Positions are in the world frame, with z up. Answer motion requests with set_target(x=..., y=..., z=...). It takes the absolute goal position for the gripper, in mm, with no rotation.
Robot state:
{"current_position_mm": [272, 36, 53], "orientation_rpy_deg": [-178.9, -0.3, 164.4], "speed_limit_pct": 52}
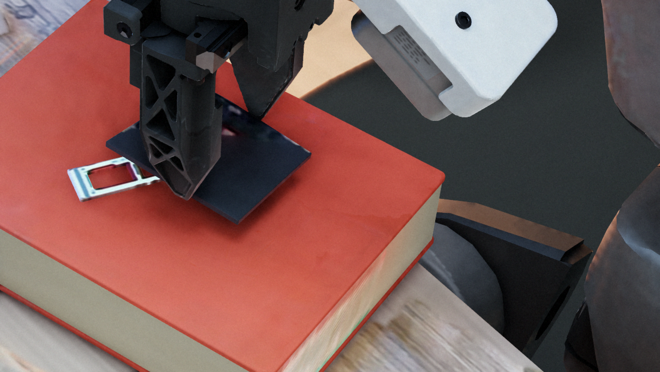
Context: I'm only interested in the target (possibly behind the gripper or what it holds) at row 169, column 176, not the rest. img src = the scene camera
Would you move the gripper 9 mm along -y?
set_target(x=272, y=27, z=53)
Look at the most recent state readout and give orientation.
[-178.9, -0.3, 164.4]
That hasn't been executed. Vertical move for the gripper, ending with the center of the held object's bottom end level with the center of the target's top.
set_target(x=272, y=36, z=38)
